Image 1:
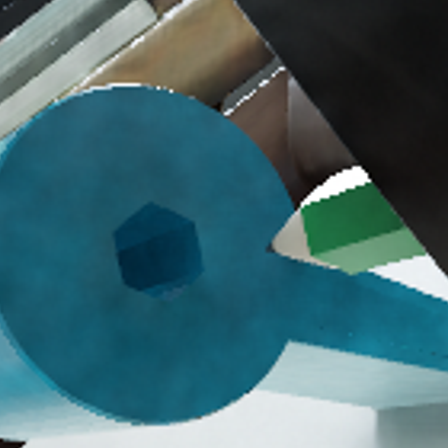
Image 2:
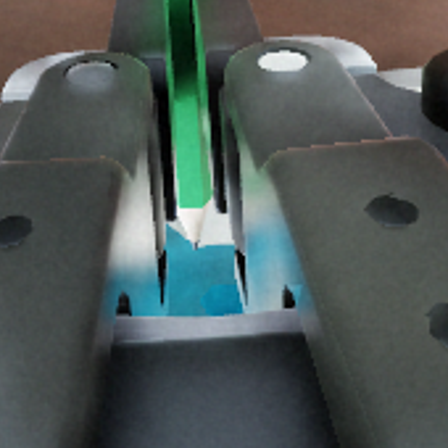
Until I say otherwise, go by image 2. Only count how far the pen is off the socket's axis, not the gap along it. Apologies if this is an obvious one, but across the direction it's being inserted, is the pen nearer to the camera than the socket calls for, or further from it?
further
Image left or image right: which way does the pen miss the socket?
Image left
